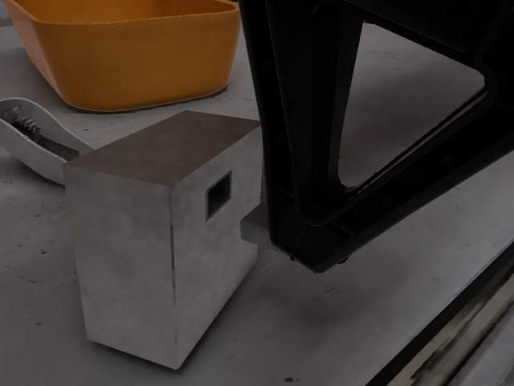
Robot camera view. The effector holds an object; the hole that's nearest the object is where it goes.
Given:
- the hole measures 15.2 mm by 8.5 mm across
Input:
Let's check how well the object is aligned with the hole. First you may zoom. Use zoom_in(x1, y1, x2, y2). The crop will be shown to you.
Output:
zoom_in(160, 130, 300, 270)
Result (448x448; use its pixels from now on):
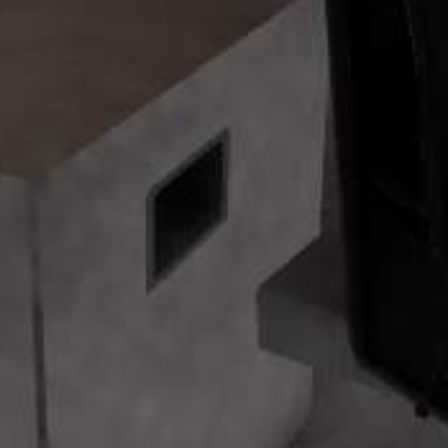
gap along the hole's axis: 14 mm
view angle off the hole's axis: 67.3°
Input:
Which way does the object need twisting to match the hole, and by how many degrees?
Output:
Clockwise, 5.7°
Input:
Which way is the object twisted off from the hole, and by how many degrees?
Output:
Counterclockwise, 5.7°
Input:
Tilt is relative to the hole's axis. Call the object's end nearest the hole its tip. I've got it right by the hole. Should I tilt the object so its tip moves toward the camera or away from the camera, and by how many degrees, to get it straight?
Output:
Tip toward the camera, 9.7°
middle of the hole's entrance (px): [189, 206]
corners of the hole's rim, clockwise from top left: [154, 195], [222, 138], [221, 216], [154, 279]
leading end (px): [296, 284]
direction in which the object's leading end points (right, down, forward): [-0.85, -0.24, 0.47]
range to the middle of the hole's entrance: 13.9 cm
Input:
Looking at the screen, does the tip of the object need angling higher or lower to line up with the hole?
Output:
Lower
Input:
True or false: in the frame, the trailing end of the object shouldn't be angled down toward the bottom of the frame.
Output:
True
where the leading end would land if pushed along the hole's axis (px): [150, 252]
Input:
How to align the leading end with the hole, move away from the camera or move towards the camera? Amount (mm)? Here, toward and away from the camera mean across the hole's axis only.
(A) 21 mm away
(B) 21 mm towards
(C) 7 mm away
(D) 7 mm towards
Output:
C
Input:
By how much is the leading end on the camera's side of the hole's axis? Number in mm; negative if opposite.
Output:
7
